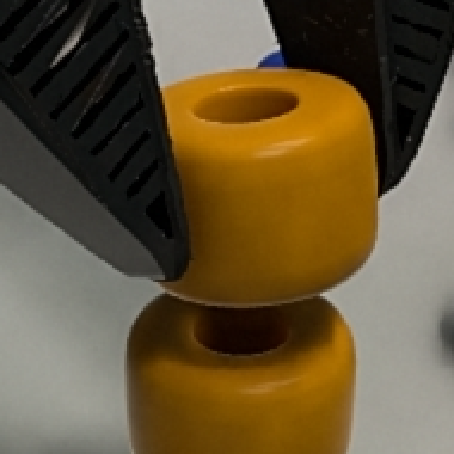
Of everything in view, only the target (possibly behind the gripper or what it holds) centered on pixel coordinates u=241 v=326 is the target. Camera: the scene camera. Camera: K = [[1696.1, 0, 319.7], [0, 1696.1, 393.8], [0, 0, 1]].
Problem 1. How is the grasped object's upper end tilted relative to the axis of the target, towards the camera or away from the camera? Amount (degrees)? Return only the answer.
6° away
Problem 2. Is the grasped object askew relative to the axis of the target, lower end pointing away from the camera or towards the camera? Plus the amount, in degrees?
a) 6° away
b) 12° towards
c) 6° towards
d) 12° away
c
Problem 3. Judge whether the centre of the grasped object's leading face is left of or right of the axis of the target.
right
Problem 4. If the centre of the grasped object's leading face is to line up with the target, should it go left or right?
left
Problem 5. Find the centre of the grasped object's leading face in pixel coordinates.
(259,260)
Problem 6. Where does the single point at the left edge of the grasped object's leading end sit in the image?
(144,269)
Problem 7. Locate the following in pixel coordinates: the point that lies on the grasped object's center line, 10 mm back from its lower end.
(251,180)
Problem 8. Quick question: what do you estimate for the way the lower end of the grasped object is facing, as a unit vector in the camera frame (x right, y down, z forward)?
[0.07, 0.87, 0.50]
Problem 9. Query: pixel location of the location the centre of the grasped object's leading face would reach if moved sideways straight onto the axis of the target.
(241,255)
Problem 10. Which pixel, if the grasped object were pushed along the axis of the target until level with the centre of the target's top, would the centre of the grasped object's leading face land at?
(258,331)
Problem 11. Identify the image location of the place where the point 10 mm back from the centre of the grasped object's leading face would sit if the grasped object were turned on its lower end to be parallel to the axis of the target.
(260,183)
